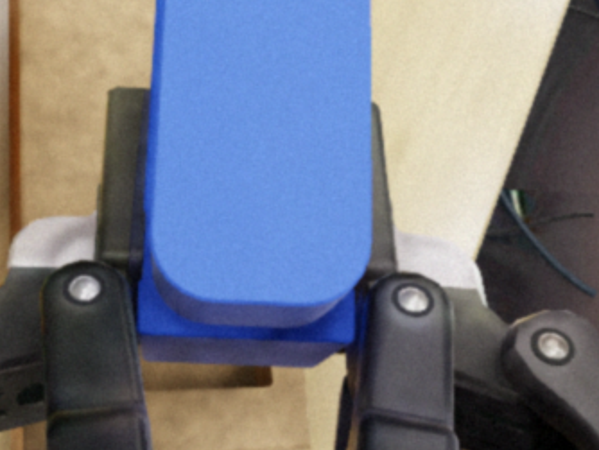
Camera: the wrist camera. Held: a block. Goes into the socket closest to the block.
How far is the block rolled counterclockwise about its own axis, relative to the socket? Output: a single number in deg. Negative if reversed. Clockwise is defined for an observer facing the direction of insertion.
-6
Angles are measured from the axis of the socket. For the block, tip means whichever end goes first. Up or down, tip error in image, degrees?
Up 2°
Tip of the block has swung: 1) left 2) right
2
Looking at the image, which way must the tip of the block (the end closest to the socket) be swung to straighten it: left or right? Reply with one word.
left
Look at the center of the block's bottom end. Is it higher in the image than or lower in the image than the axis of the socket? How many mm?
0 mm
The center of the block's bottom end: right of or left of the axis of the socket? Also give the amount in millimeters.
0 mm
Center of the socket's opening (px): [188, 234]
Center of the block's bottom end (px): [235, 193]
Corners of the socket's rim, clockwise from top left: [106, 88], [250, 97], [273, 386], [117, 392]
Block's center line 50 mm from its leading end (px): [260, 99]
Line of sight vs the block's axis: 16°
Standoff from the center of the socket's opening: 30 mm
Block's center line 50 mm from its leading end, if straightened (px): [348, 93]
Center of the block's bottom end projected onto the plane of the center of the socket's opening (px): [190, 233]
